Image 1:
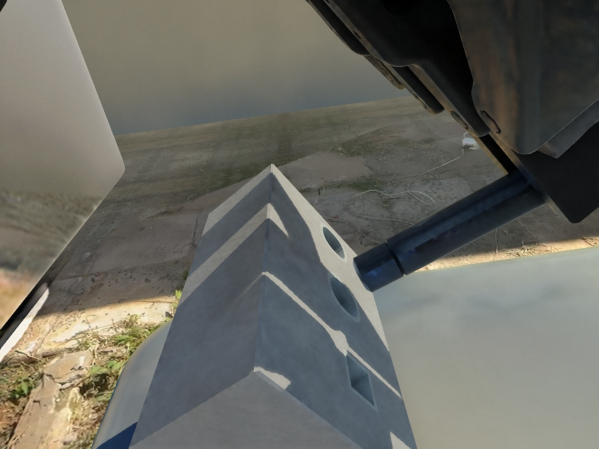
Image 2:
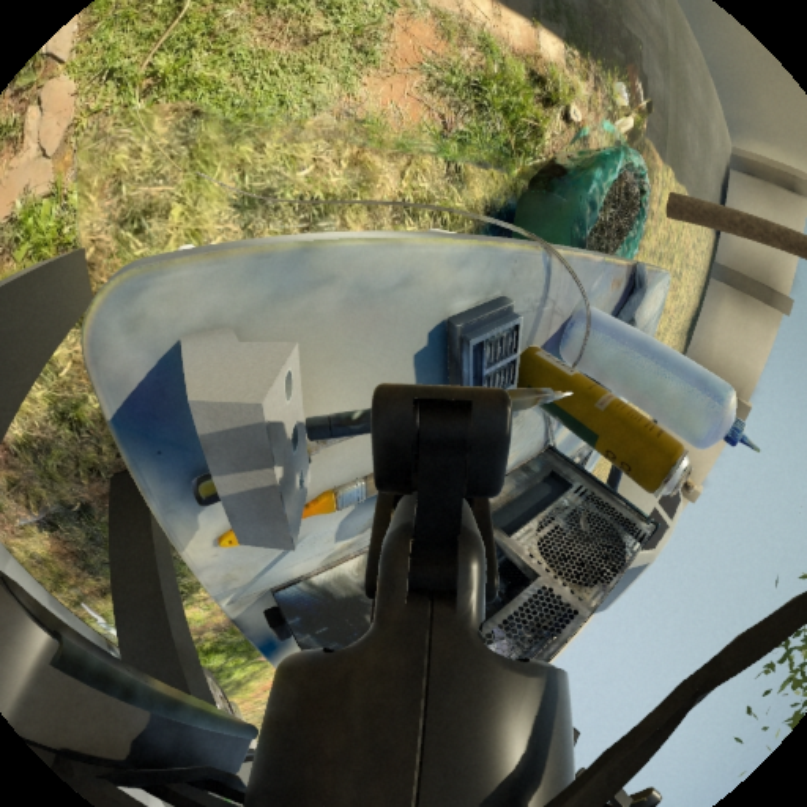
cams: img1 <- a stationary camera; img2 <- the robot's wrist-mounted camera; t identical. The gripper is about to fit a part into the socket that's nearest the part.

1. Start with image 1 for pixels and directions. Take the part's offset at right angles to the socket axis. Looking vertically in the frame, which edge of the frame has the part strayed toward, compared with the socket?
The top edge
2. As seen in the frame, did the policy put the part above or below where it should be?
Above
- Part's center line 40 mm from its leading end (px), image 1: [485, 210]
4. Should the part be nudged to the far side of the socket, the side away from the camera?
No
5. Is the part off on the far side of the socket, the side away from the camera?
Yes
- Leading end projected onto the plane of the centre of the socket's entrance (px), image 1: [343, 287]
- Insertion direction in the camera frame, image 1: [-0.77, 0.56, 0.30]
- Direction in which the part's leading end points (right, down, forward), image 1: [-0.86, 0.48, 0.14]
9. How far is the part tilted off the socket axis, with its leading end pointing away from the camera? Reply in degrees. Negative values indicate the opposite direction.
-10
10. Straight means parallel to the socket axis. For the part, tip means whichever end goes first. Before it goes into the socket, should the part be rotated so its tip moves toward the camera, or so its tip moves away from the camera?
It should be rotated so its tip moves away from the camera.
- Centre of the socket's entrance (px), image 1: [344, 296]
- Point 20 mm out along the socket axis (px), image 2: [336, 440]
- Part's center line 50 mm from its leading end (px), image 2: [409, 415]
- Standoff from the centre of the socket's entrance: 0.59 cm
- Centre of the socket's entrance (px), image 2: [295, 438]
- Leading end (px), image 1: [359, 276]
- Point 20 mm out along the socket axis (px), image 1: [402, 259]
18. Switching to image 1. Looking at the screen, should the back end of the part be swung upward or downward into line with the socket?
upward
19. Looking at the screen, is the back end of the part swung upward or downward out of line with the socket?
downward
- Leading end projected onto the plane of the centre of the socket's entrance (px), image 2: [294, 429]
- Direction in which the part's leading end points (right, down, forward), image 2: [-0.98, 0.13, -0.17]
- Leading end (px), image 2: [306, 429]
